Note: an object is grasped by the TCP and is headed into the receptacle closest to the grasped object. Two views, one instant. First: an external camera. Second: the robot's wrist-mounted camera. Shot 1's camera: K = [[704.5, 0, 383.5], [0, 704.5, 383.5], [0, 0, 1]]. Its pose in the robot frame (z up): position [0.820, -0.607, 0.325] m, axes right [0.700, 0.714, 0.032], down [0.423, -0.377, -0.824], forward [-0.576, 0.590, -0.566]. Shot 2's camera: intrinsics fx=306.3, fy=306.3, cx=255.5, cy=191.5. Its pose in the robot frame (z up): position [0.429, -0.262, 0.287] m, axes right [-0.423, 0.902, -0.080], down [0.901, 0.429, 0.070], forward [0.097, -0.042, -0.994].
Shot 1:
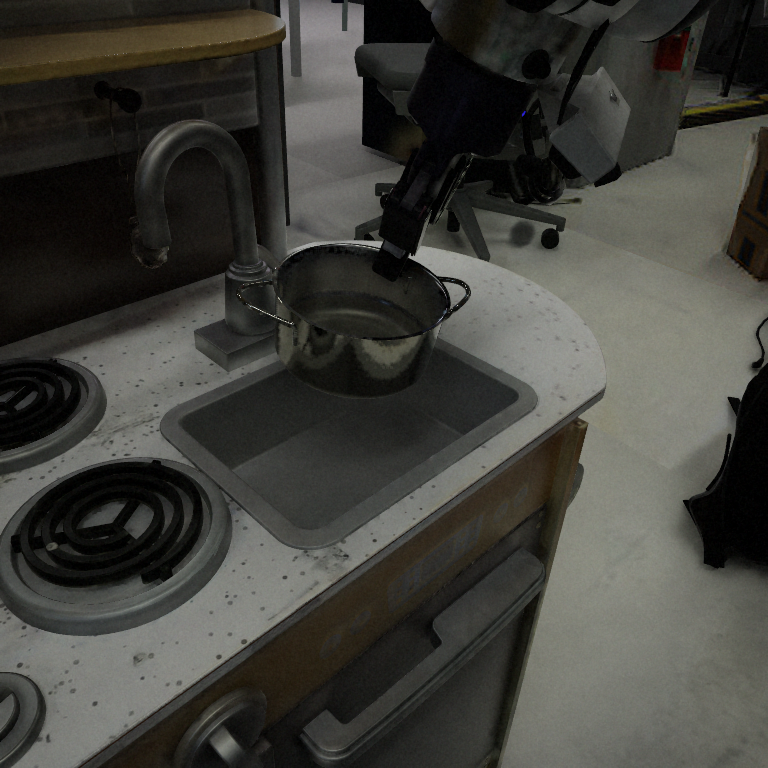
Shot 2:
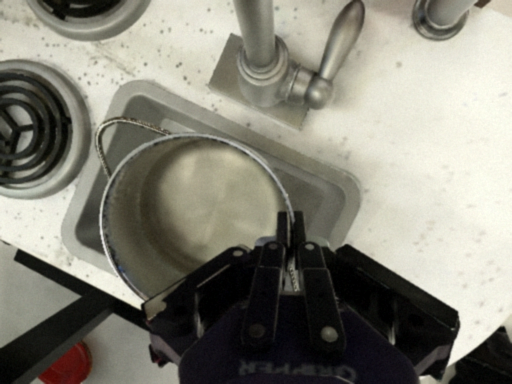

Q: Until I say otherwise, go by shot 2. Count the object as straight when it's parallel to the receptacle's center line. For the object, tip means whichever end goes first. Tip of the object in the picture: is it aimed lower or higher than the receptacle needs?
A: higher
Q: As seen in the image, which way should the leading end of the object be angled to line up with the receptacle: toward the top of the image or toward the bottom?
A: bottom
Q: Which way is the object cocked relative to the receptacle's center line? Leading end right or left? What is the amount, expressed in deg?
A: Right, 1.3°
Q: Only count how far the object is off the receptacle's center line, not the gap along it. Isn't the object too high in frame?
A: Yes
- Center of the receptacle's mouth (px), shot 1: (356,406)
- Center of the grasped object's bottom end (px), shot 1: (351,355)
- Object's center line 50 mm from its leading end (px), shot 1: (360,300)
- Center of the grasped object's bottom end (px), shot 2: (216,208)
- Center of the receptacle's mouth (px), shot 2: (205,216)
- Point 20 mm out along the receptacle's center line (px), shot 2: (199,220)
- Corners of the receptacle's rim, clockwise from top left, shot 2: (132,89), (351,192), (277,340), (71,238)
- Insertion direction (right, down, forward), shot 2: [0.08, -0.07, 0.99]
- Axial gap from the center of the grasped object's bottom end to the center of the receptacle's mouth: 33.2 mm
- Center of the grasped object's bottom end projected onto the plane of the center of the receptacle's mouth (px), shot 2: (224,203)
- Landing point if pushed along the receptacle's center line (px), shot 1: (351,390)
